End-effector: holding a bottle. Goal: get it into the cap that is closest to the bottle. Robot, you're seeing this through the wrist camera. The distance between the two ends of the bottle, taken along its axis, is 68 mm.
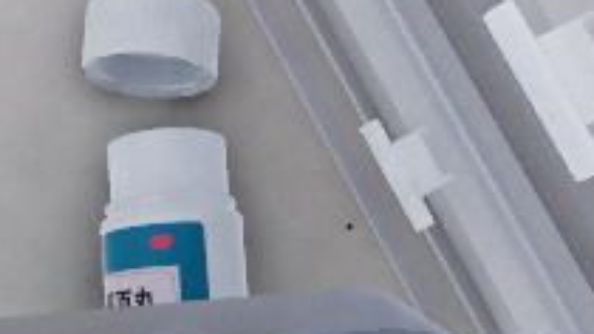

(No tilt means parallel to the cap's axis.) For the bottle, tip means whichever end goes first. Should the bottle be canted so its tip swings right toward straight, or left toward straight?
Right
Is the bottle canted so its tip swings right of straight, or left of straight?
Left
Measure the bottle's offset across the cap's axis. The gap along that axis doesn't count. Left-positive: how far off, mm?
-6 mm
